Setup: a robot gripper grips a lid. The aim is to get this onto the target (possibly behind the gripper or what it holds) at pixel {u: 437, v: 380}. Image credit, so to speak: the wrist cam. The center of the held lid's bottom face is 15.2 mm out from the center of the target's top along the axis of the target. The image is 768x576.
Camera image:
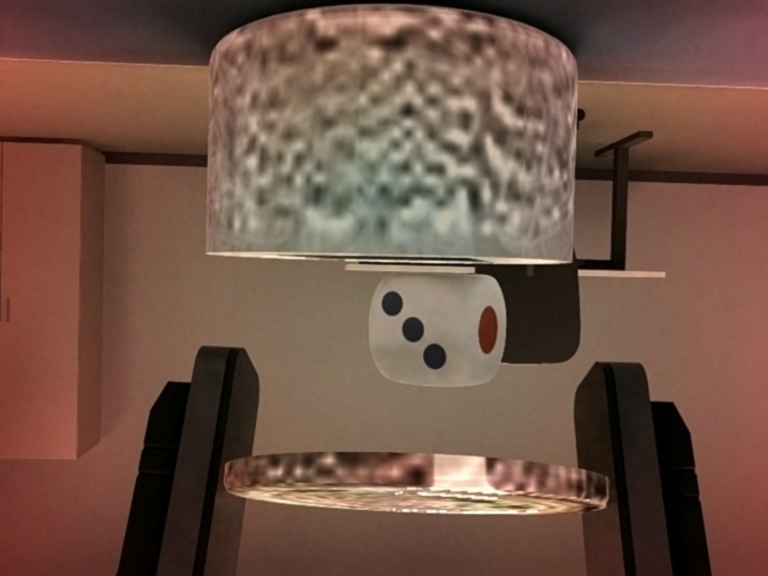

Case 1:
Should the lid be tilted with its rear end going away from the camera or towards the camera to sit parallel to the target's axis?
away
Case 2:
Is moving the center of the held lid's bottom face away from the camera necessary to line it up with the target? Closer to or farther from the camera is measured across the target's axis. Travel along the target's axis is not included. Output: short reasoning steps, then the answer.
Leading end at (414, 477), target at (437, 380)
Gap along the axis ≈ 15.2 mm
Pushed straight on, it lands at (417, 382)
Its miss has a component of 2.8 px towards the camera
Scale that way ≈ 0.89 px/mm
Offset = 2.8 / 0.89 = 3.1 mm
Final answer: yes
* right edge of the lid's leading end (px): (604, 484)
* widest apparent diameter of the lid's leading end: 384 px
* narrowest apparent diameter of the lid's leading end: 39 px
